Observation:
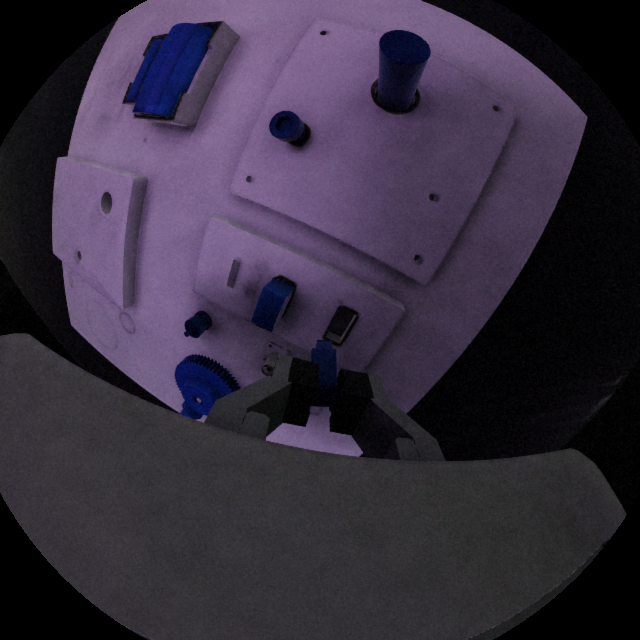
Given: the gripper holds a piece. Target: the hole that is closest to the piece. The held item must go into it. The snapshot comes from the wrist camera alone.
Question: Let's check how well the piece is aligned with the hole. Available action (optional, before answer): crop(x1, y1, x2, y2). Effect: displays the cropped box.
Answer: crop(240, 290, 400, 450)
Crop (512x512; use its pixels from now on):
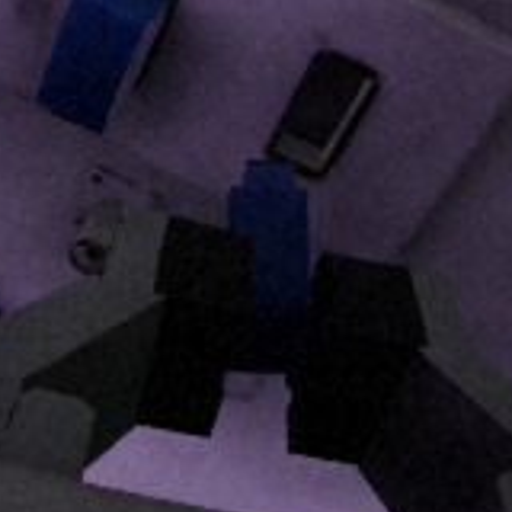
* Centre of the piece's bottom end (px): (269, 217)
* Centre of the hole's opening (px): (321, 118)
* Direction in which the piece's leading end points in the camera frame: [0.02, -0.38, 0.92]
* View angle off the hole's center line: 29 degrees
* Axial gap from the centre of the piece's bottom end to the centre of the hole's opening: 30.2 mm
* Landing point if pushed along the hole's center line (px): (301, 114)
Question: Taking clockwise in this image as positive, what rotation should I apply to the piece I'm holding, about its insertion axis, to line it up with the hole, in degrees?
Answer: +24°
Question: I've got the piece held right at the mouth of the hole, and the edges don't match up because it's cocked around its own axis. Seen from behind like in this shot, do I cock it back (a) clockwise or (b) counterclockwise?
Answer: a
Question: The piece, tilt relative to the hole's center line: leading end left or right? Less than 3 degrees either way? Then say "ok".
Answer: Left
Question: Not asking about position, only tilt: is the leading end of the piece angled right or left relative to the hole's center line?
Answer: Left
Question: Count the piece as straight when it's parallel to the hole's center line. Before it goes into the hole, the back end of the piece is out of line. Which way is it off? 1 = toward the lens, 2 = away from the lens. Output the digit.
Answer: 1
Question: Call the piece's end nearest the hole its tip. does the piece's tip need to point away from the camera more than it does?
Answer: no
